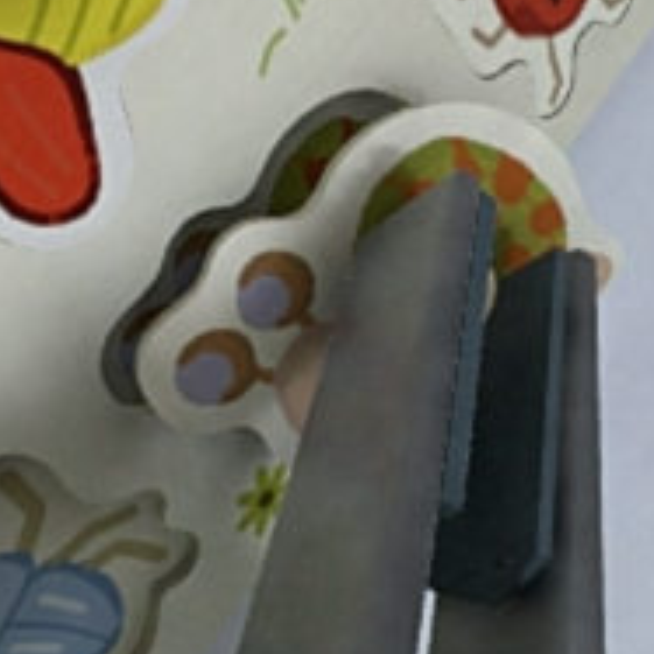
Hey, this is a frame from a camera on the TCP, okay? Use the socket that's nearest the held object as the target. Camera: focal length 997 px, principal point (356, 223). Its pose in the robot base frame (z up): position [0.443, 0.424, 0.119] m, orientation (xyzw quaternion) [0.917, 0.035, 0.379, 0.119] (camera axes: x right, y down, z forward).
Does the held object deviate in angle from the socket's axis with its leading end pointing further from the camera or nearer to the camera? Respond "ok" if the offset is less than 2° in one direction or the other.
further
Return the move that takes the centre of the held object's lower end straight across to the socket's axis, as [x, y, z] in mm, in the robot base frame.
[0.0, -1.3, 0.0]
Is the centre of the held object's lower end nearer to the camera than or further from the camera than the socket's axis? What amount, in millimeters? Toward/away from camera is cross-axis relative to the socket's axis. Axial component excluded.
0 mm
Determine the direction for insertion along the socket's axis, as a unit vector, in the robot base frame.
[0.00, 0.00, -1.00]
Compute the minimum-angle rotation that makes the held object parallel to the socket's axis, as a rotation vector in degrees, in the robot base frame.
[5, 24, 0]
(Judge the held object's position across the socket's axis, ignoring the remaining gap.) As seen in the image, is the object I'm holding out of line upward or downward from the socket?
upward
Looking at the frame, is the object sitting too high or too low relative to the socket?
Too high
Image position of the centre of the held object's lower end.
(390, 304)
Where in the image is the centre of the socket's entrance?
(310, 278)
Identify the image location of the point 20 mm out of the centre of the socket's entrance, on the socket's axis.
(399, 317)
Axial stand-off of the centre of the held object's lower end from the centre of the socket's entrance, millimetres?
18 mm
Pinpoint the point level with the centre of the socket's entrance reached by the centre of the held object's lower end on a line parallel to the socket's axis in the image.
(310, 271)
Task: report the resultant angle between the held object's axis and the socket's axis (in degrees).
24.8°
